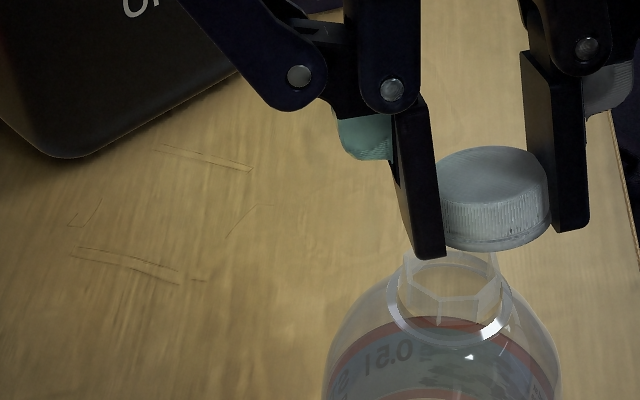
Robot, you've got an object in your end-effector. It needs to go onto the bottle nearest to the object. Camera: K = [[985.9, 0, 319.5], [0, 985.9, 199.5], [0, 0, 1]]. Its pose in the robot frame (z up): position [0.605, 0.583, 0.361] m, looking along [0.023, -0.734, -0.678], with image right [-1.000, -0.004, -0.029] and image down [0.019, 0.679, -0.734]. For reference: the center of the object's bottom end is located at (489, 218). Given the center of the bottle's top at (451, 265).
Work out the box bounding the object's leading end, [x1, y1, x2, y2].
[427, 186, 552, 253]
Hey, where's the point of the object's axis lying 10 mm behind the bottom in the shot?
(485, 181)
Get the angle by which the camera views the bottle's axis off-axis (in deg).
44°
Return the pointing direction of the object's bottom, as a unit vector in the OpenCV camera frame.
[0.17, 0.85, 0.49]
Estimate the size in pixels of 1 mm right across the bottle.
4.3
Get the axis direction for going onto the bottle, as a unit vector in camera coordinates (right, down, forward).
[0.03, 0.73, 0.68]
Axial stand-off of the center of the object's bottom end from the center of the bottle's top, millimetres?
9.3 mm
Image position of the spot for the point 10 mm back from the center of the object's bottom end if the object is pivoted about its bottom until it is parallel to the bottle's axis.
(493, 186)
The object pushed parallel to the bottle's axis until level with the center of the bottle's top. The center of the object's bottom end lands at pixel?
(485, 246)
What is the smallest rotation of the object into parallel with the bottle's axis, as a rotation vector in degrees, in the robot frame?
[-12, -8, 0]
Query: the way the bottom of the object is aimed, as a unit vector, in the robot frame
[-0.14, 0.22, -0.97]
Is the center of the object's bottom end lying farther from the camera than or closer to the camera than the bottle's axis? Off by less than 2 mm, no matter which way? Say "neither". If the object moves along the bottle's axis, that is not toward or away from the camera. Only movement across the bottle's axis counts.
farther
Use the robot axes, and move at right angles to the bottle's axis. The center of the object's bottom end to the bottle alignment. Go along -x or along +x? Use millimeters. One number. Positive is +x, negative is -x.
8.7
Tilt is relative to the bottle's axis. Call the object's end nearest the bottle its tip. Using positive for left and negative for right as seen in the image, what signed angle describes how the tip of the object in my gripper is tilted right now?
-10°
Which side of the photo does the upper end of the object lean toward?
The left.
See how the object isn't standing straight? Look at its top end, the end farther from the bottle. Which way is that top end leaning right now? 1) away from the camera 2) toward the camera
1
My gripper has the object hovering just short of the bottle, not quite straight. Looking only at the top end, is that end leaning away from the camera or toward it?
Away from the camera.
